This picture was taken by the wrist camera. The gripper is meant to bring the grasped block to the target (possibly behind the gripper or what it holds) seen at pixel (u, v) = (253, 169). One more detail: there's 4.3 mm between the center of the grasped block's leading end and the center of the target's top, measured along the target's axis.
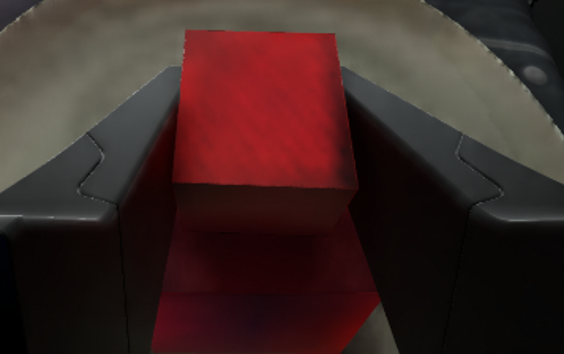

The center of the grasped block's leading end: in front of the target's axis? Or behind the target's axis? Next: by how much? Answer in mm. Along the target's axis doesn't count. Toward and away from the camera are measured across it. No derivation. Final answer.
in front, 0.4 mm
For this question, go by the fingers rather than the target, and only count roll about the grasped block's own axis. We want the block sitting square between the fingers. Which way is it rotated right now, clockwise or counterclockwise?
Right now it's rotated clockwise, by 2°.
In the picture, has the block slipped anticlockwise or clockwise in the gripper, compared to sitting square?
clockwise
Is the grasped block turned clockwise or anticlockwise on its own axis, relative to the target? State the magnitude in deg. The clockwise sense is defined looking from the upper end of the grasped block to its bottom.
clockwise, 2 degrees
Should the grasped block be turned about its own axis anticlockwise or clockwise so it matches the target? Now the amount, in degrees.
anticlockwise, 2 degrees
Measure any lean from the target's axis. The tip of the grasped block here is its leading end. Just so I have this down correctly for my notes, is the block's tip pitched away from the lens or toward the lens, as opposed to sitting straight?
Away
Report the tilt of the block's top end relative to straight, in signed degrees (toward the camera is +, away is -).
+7°
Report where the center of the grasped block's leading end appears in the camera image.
(253, 161)
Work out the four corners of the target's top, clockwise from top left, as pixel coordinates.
(155, 78), (339, 80), (389, 295), (133, 294)
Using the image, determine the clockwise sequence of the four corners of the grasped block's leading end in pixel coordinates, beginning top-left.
(191, 99), (313, 102), (327, 237), (182, 231)
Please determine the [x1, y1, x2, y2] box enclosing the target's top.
[133, 78, 389, 295]
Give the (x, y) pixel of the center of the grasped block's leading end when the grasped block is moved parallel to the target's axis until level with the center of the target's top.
(251, 171)
